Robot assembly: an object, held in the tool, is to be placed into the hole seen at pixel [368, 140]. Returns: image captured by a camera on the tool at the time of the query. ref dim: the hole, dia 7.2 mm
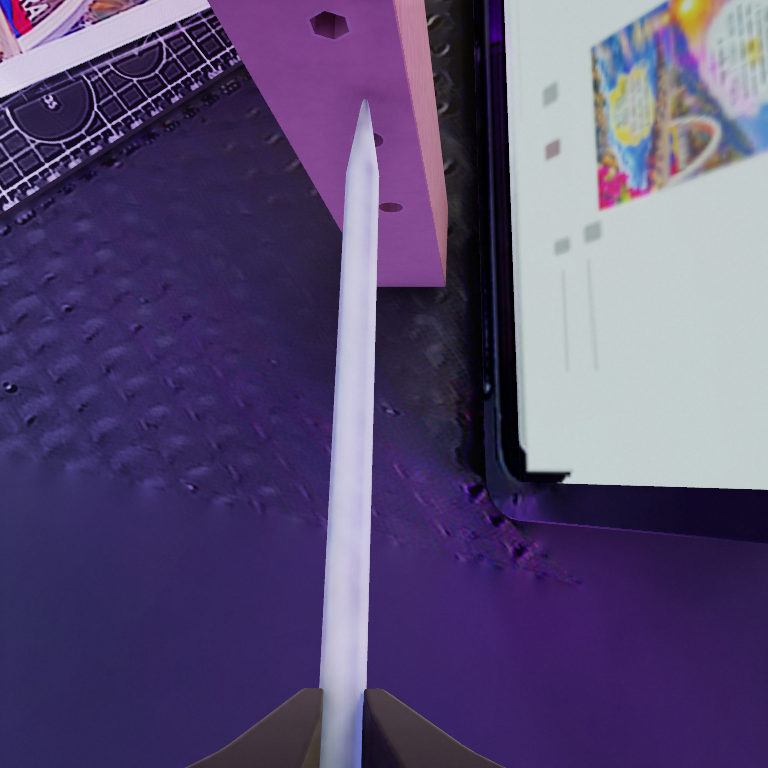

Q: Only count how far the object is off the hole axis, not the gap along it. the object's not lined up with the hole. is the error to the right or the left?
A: to the left
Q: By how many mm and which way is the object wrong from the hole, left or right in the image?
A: 1 mm left
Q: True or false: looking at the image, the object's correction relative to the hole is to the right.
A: True
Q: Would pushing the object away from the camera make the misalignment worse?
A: No
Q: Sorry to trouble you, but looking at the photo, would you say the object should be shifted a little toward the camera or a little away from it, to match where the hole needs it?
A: away
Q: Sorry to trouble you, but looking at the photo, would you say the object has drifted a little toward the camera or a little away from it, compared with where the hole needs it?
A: toward
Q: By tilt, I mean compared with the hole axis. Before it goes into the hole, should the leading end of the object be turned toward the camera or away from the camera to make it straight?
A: toward
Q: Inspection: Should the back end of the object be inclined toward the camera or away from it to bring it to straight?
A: The back end should be inclined 15.1° away from the camera.
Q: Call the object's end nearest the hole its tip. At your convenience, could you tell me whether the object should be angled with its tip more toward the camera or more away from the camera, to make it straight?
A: Toward
